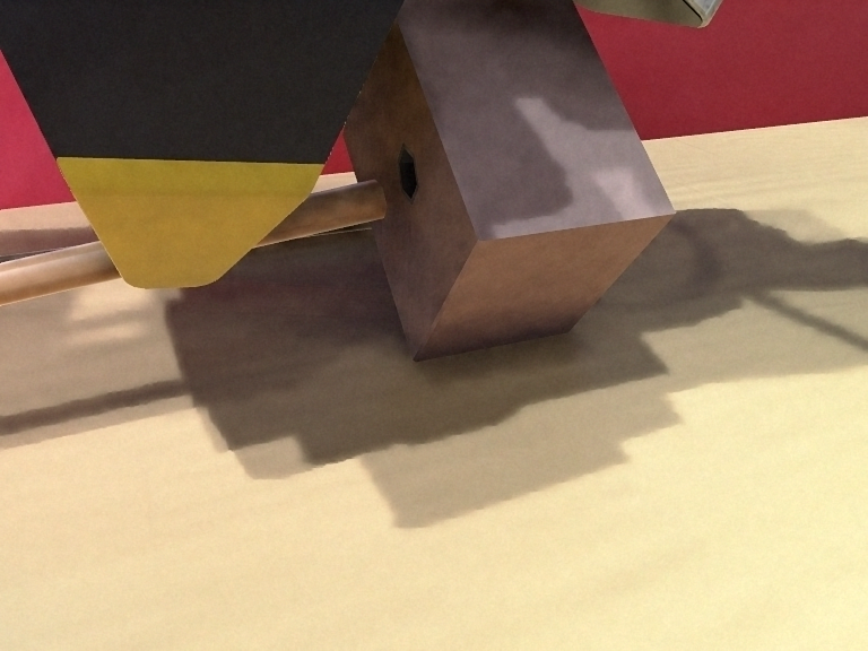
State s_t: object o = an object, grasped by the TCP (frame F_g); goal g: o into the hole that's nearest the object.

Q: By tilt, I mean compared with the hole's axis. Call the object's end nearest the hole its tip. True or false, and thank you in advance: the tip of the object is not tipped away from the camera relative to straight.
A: False

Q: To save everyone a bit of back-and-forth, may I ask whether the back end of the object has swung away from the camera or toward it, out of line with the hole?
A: Toward

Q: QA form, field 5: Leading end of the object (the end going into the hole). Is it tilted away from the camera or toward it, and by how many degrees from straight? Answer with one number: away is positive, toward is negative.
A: 1.8°

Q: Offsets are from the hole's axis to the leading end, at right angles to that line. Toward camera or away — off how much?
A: 4.4 mm away from the camera.

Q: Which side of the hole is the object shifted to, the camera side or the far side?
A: The far side, 4.4 mm.

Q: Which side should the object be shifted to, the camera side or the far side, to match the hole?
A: The camera side, 4.4 mm.

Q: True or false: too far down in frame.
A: True

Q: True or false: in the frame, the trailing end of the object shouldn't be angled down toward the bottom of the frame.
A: True

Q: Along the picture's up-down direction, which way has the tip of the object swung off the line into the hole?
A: Upward

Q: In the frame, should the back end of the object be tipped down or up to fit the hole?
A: up
